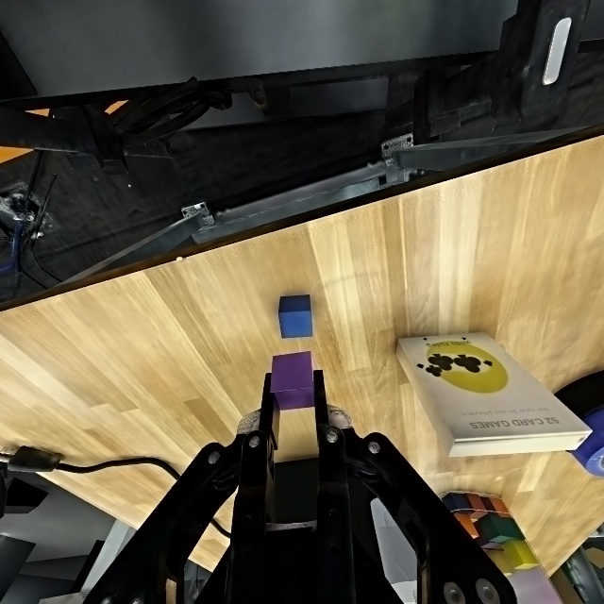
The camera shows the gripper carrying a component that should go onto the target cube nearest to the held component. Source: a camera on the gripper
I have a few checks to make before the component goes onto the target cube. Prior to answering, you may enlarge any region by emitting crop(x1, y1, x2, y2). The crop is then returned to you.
crop(220, 280, 370, 430)
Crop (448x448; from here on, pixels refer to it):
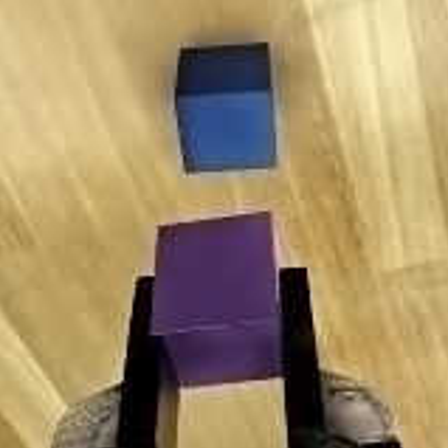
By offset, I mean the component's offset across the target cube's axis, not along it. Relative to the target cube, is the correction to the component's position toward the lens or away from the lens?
Toward the lens
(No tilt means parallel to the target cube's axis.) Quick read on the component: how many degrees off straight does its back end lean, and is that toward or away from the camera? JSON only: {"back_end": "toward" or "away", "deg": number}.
{"back_end": "away", "deg": 12}
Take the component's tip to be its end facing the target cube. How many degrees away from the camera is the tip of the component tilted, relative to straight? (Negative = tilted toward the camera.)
-12°
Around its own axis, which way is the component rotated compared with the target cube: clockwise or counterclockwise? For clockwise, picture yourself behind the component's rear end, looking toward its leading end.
Counterclockwise
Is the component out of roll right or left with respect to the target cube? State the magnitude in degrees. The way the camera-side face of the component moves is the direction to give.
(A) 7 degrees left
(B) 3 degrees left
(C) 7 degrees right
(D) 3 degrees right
A
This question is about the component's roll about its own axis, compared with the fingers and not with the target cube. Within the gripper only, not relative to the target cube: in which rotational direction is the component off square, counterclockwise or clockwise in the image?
Counterclockwise
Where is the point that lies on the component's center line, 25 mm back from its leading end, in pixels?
[226, 355]
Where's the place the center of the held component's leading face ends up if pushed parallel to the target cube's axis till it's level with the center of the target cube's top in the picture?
[226, 160]
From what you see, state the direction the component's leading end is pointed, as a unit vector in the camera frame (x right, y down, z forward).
[-0.03, -0.68, 0.73]
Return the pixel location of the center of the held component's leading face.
[225, 249]
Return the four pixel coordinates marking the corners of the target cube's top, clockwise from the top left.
[172, 96], [273, 89], [278, 169], [184, 175]
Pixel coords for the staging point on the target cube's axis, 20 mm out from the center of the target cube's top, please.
[226, 184]
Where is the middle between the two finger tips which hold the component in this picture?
[227, 301]
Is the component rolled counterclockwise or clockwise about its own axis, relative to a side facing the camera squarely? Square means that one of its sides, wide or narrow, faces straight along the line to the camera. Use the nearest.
Counterclockwise
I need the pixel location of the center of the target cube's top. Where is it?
[227, 134]
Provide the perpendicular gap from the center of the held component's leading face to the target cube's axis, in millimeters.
9 mm
